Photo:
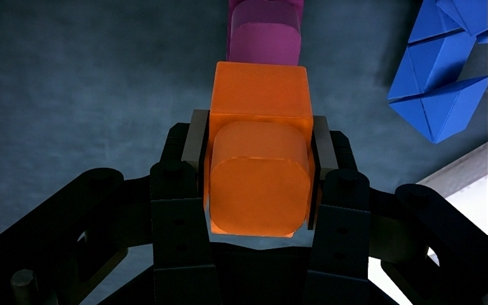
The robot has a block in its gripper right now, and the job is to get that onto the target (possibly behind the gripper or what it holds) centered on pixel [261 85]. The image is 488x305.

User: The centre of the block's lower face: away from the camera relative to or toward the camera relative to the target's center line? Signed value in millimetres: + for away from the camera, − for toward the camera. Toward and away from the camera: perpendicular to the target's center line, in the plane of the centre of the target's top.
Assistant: -1.8
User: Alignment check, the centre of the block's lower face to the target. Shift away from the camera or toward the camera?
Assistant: away
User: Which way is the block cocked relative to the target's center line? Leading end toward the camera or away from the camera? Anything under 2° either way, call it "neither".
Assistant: away
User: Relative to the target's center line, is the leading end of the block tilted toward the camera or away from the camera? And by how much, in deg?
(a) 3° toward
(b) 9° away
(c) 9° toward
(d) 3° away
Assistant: b
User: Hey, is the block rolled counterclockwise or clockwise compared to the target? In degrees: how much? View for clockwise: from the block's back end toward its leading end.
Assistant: counterclockwise, 1°
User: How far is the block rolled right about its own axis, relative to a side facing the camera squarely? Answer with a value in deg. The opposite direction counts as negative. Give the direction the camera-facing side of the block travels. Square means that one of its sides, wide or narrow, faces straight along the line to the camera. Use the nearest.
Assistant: 3
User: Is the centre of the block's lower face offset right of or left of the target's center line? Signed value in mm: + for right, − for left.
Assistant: -2.6
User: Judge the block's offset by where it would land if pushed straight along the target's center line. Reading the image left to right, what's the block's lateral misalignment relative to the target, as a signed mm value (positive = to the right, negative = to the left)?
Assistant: -2.6 mm
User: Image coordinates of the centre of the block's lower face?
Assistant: (256, 140)
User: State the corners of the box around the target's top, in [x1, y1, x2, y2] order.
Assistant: [224, 20, 305, 140]
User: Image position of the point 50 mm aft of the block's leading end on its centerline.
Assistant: (256, 227)
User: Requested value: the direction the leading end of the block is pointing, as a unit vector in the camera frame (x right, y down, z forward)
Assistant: [0.02, -0.55, 0.83]
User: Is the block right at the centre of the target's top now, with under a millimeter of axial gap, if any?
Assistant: no
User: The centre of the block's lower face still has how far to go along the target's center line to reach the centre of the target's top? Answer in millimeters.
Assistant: 37.1 mm
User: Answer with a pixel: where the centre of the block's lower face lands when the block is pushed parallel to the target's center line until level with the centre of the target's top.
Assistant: (255, 82)
